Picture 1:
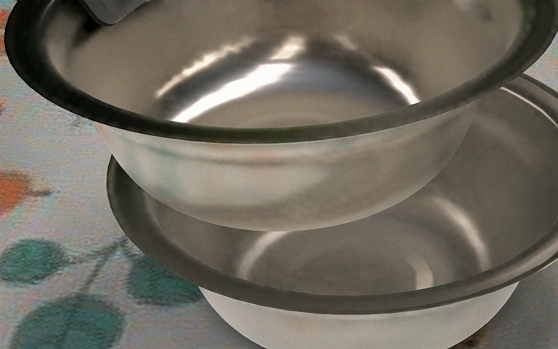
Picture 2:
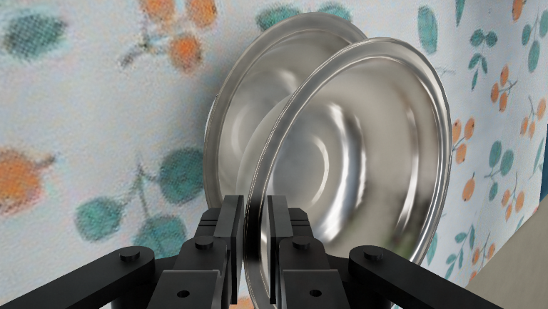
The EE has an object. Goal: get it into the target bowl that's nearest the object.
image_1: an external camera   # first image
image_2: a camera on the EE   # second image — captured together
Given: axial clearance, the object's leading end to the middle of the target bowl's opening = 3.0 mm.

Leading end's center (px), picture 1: [288, 155]
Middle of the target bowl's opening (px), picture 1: [354, 154]
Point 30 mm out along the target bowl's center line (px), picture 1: [352, 54]
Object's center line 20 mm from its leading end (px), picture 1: [285, 89]
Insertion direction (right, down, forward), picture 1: [0.05, 0.84, 0.54]
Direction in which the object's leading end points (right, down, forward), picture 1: [0.05, 0.84, 0.55]
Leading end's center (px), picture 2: [297, 175]
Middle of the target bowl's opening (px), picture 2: [314, 147]
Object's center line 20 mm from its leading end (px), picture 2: [327, 185]
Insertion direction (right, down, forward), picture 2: [-0.64, -0.21, 0.74]
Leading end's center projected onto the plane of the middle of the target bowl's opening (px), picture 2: [293, 173]
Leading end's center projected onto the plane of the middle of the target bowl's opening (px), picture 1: [289, 164]
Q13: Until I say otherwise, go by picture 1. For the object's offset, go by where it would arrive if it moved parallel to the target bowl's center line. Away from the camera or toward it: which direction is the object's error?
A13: Toward the camera.
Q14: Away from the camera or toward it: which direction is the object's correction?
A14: Away from the camera.
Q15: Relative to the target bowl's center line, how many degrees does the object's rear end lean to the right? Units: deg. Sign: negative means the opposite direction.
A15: 0.1
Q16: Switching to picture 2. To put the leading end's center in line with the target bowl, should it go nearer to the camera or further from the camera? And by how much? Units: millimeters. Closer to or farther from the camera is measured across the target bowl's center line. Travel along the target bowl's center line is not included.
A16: 9 mm further
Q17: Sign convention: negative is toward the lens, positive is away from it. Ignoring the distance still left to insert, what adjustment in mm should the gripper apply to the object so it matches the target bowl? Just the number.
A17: 9
